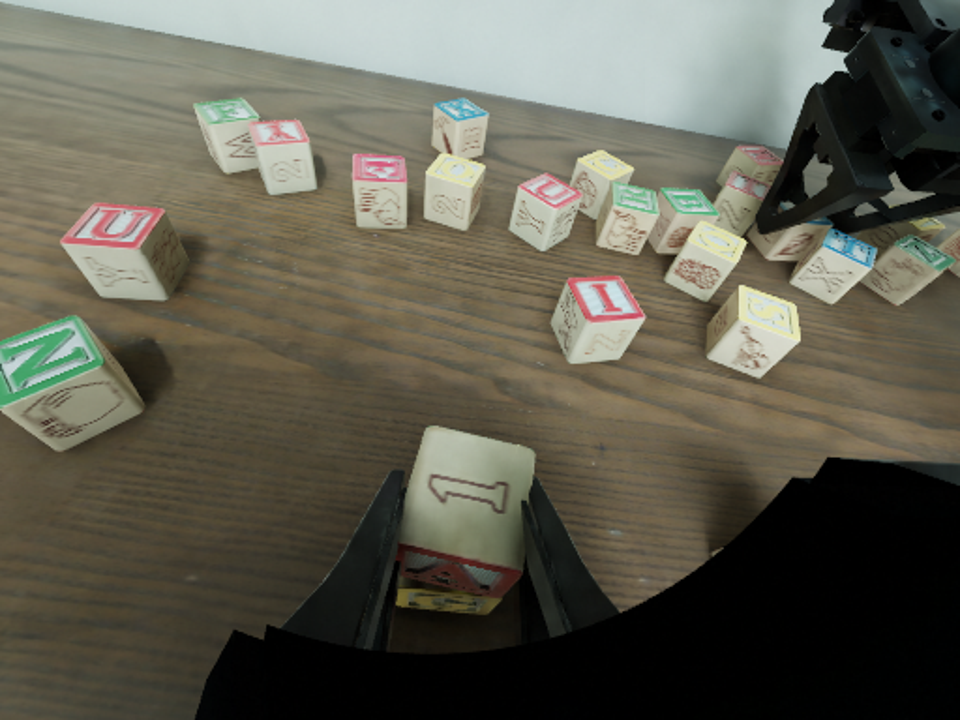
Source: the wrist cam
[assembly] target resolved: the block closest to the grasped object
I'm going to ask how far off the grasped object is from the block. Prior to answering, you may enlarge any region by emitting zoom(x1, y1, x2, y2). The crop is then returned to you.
zoom(330, 420, 530, 620)
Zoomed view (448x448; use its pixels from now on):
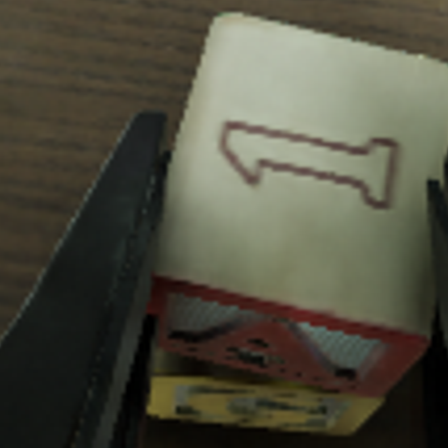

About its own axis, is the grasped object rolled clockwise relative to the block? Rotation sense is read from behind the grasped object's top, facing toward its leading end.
Yes

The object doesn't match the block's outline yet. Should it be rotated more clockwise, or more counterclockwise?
It should be rotated more counterclockwise.

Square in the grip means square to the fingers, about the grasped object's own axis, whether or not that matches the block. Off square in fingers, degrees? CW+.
+10°

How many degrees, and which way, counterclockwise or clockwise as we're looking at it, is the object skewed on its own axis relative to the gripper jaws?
10 degrees clockwise

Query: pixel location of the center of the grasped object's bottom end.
(285, 247)

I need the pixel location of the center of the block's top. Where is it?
(280, 256)

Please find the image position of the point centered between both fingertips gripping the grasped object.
(295, 147)

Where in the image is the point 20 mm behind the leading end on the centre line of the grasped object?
(303, 192)

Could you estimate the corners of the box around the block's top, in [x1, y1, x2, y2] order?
[147, 132, 392, 399]

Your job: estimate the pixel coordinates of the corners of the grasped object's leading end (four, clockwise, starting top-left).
(207, 115), (407, 162), (375, 401), (141, 346)

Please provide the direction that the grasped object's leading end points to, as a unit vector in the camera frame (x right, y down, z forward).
[-0.15, 0.62, 0.77]

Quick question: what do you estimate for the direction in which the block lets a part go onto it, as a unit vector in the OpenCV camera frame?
[-0.14, 0.62, 0.77]

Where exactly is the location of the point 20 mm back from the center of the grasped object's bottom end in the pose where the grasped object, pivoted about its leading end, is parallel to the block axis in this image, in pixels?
(302, 193)

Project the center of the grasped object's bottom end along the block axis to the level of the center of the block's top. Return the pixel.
(283, 252)
